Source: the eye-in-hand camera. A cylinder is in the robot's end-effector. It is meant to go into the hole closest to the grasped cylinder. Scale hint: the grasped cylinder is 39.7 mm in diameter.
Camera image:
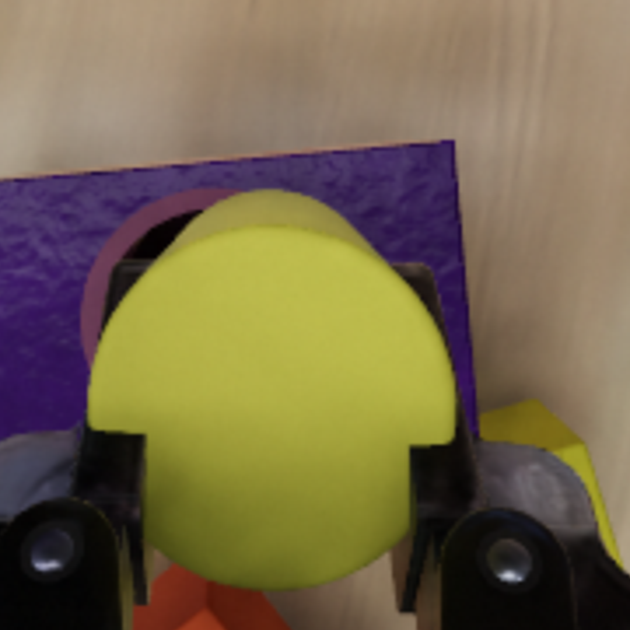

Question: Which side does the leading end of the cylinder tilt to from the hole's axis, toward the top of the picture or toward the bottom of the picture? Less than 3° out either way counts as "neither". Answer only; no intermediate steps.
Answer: neither
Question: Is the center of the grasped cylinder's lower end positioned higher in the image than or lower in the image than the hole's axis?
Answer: Higher
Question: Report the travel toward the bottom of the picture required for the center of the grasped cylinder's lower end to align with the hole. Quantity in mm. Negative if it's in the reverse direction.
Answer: 4.2
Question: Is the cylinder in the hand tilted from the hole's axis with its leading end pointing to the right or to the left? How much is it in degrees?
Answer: Right, 1°
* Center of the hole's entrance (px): (215,322)
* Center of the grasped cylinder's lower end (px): (269,299)
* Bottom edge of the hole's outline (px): (215,435)
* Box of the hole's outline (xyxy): [102, 210, 327, 434]
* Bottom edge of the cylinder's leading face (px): (269,409)
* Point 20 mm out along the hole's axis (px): (210,344)
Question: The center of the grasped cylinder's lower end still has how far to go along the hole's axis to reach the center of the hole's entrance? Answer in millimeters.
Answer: Unclear when looking along the axis: roughly 0 to 9 mm. A look from the side would settle it.
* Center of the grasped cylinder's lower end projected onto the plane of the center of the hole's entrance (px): (269,299)
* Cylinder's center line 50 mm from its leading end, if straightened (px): (276,359)
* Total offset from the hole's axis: 10.7 mm
